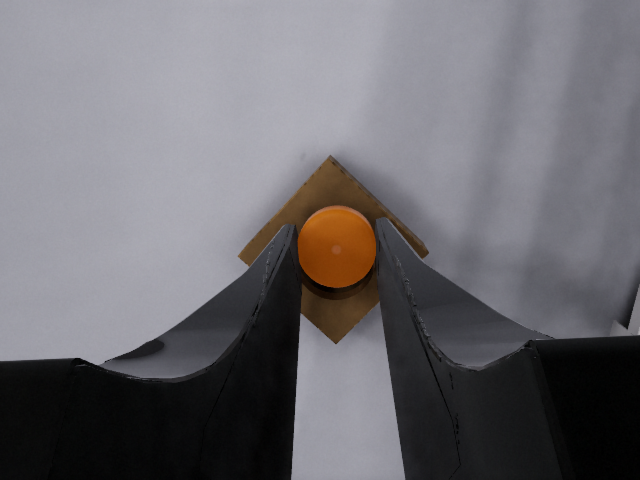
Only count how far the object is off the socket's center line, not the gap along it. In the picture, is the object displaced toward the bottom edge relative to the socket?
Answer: No
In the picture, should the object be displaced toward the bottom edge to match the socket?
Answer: Yes
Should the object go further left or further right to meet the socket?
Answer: left
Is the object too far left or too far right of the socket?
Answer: right
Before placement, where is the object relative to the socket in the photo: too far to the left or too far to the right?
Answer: It's too far to the right.
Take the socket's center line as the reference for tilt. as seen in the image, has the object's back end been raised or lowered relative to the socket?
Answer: it's been raised.
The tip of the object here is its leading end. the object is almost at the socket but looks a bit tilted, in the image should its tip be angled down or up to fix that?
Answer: its tip should be angled up.
